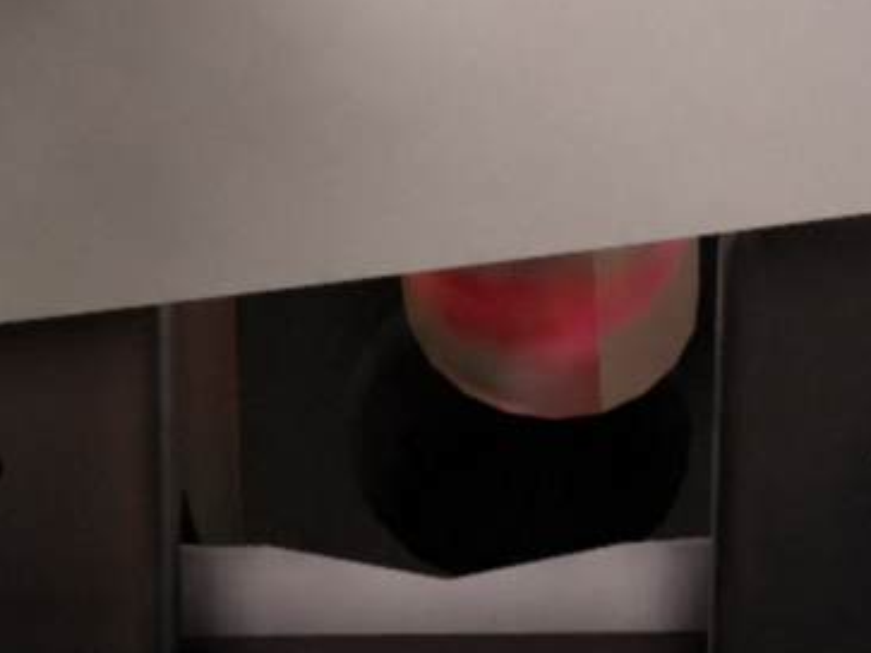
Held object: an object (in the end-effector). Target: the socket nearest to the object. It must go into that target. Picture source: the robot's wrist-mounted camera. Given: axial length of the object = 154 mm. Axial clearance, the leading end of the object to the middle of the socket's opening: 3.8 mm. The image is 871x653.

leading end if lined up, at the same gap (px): (512, 402)
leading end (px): (550, 290)
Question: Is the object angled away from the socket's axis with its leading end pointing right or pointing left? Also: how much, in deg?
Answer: left, 1°
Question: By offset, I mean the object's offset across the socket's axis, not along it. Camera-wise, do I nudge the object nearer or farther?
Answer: nearer
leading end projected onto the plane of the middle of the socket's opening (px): (553, 313)
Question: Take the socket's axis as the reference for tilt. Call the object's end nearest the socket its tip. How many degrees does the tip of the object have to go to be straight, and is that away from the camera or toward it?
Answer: 7°, away from the camera
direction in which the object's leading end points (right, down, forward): [0.10, 0.67, 0.74]
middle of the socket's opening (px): (516, 424)
